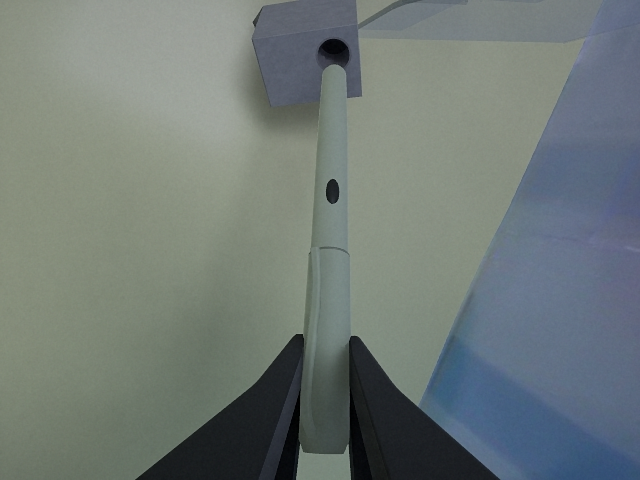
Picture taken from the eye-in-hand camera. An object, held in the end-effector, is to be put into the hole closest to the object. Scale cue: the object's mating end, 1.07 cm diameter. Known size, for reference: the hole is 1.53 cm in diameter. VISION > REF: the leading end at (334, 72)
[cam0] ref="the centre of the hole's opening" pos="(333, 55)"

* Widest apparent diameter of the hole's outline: 33 px
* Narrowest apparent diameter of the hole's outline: 32 px
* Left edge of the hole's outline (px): (317, 55)
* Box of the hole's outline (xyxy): [317, 38, 349, 71]
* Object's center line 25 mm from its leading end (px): (332, 116)
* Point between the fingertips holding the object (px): (326, 351)
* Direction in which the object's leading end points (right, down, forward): [0.04, -0.89, 0.45]
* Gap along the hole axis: 28 mm
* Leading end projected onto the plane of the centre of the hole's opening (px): (335, 43)
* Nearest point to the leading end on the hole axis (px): (332, 84)
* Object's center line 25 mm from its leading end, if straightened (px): (333, 104)
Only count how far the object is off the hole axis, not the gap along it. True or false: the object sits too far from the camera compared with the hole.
False
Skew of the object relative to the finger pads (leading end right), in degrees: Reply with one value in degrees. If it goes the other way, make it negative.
0
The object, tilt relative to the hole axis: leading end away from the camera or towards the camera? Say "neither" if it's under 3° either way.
Towards
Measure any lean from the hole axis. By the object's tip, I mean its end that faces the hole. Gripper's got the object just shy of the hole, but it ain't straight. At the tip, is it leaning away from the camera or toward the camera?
Toward
